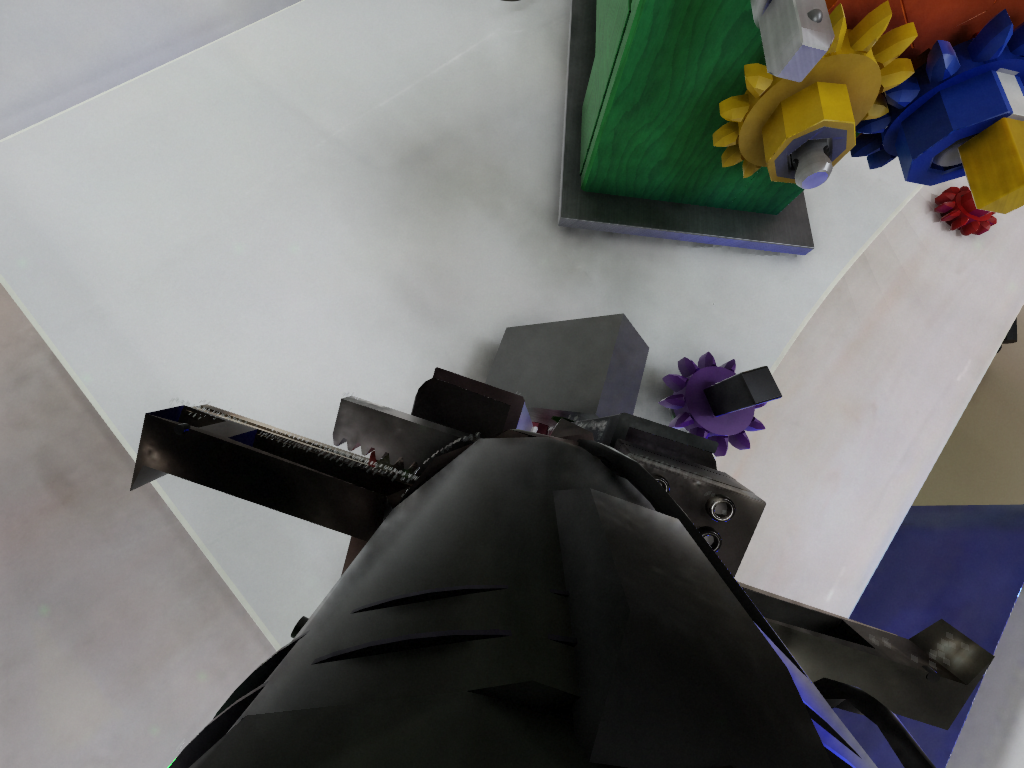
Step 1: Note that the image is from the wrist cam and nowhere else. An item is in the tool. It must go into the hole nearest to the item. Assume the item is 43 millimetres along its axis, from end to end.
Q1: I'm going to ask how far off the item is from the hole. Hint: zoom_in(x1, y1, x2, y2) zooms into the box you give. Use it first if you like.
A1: zoom_in(490, 380, 590, 480)
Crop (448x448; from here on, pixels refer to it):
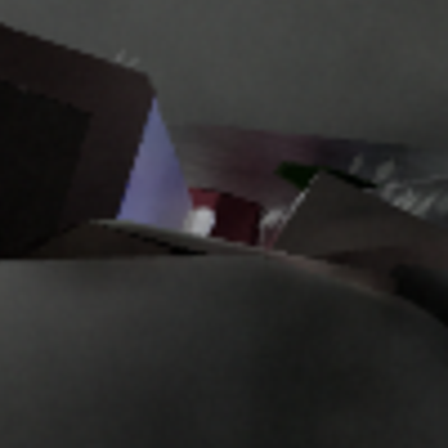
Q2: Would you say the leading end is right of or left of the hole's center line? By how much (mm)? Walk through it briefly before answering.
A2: Leading end at (233, 203), hole at (342, 189)
Gap along the axis ≈ 1.7 mm
Pushed straight in, it lands at (238, 187)
Its miss has a component of 99.8 px left
Scale that way ≈ 10.24 px/mm
Offset = 99.8 / 10.24 = 9.7 mm
Final answer: 9.7 mm left
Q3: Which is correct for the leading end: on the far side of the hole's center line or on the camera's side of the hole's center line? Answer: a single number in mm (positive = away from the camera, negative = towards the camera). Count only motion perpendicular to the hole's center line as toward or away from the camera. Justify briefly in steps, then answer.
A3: Leading end at (233, 203), hole at (342, 189)
Gap along the axis ≈ 1.7 mm
Pushed straight in, it lands at (238, 187)
Its miss has a component of 29.9 px away from the camera
Scale that way ≈ 2.27 px/mm
Offset = 29.9 / 2.27 = 13.2 mm
Final answer: 13.2
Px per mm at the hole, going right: 10.8
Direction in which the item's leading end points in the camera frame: [0.31, -0.92, 0.24]
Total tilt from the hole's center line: 3 degrees
